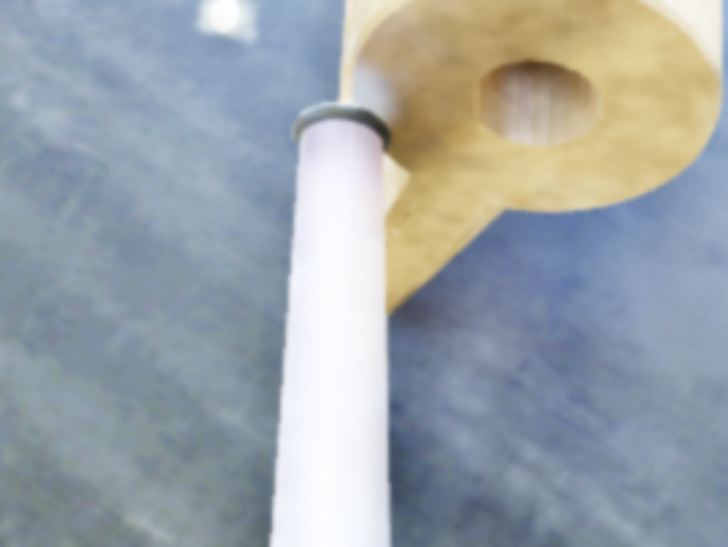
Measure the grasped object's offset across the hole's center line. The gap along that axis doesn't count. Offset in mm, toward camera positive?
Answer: -2.6 mm

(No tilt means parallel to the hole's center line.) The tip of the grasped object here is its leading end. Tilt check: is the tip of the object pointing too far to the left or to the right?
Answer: left

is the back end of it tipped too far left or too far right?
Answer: right

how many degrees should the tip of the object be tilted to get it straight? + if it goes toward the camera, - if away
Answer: -4°

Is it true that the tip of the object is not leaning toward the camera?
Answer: No

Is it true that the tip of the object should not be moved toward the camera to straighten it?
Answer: Yes

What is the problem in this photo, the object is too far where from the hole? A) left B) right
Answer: A

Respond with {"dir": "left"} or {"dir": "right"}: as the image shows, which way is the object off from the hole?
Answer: {"dir": "left"}

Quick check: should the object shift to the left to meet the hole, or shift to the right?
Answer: It should shift to the right.
